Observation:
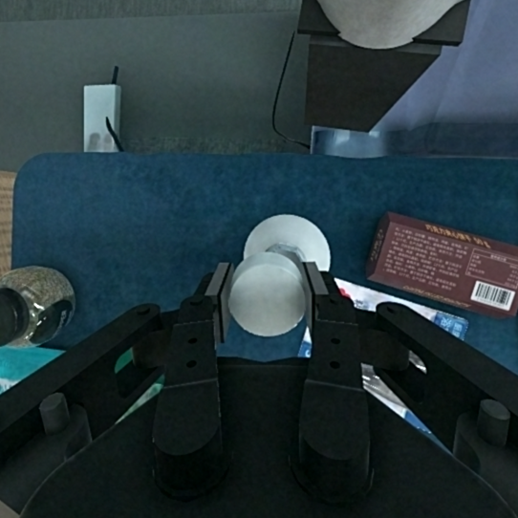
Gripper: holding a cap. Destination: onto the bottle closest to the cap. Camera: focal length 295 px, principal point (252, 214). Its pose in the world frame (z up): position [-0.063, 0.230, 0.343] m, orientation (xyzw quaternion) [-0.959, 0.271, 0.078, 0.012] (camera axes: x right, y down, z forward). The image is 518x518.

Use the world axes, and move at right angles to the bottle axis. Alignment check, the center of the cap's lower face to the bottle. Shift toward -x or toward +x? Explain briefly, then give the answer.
Move to the right ≈ 5.6 mm, along [0.85, -0.52, 0.00]
Move toward the bottom of the picture ≈ -0.2 mm, along [-0.52, -0.85, 0.00]
x: 5.6 × 0.85 + -0.2 × -0.52 = 4.9 mm
Answer: +x
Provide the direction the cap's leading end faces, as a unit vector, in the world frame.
[-0.01, 0.20, -0.98]
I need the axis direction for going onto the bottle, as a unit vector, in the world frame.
[0.00, 0.00, -1.00]
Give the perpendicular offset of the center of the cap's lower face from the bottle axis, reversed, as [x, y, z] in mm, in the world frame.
[4.8, -2.8, 0.0]
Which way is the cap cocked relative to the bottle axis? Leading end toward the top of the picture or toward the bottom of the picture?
Up
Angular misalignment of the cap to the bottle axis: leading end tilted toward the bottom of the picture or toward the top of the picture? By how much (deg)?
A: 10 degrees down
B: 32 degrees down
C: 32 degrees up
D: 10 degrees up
D
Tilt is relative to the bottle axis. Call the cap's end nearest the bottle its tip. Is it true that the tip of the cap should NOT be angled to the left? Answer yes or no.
yes
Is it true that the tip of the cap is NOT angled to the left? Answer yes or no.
no
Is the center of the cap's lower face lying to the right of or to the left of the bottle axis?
Left
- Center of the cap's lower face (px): (267, 285)
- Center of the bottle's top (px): (282, 270)
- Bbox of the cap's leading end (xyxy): [231, 251, 302, 318]
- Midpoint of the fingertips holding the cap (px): (267, 284)
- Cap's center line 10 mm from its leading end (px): (267, 294)
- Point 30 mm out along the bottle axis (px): (279, 281)
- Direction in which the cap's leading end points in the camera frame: [0.05, -0.19, 0.98]
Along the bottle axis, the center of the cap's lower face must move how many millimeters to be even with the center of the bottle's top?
Can't tell exactly when looking along the axis: probably 35 to 55 mm. A look from the side would settle it.
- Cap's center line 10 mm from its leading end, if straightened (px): (264, 291)
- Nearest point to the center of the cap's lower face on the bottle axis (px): (278, 286)
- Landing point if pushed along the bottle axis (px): (273, 270)
